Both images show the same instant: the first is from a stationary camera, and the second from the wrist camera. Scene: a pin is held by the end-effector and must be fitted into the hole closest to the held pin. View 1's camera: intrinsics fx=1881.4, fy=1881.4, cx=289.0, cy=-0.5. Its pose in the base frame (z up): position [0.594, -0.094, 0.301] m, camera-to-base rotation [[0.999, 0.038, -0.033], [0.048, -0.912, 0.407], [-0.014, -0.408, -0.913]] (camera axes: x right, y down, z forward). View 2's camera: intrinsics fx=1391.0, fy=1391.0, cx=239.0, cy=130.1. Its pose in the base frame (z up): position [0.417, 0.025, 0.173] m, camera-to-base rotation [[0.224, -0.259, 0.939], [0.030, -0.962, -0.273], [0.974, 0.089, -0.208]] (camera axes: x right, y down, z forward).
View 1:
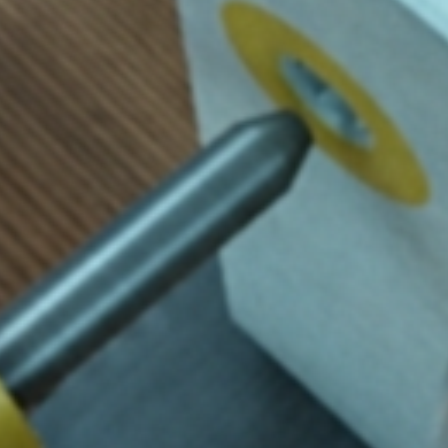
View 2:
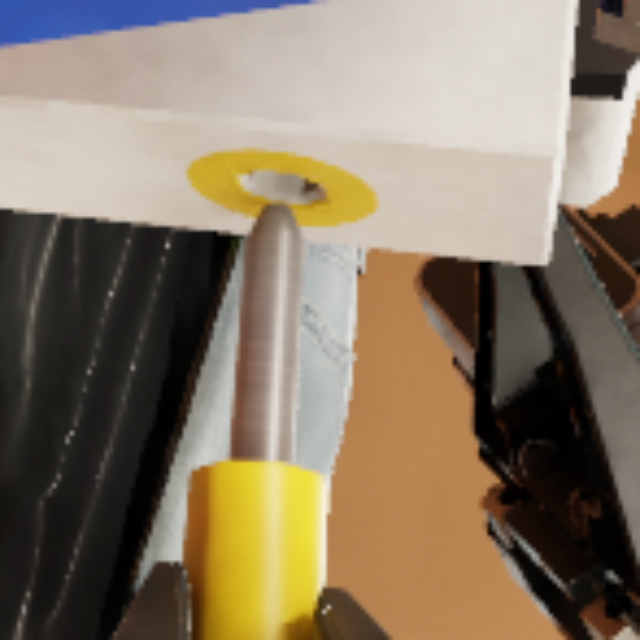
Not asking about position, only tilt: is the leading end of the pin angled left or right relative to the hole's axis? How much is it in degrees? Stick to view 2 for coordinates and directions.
left, 5 deg

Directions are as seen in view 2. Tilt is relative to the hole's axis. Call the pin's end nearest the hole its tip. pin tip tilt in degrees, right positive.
-5

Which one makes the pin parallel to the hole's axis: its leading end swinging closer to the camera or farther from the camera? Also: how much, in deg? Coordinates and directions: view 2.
closer, 6 deg

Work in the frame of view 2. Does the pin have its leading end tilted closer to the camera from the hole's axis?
no
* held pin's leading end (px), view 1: [300, 125]
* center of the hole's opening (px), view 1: [322, 103]
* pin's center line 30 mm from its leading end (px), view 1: [43, 337]
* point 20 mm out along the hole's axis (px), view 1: [171, 261]
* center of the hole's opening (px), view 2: [281, 189]
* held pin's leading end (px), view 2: [277, 208]
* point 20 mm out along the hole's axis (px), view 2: [257, 333]
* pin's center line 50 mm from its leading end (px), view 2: [251, 597]
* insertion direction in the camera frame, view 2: [0.17, -0.91, 0.39]
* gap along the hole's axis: 0.0029 m
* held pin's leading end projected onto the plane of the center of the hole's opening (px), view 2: [280, 188]
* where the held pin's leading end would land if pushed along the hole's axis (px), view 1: [321, 103]
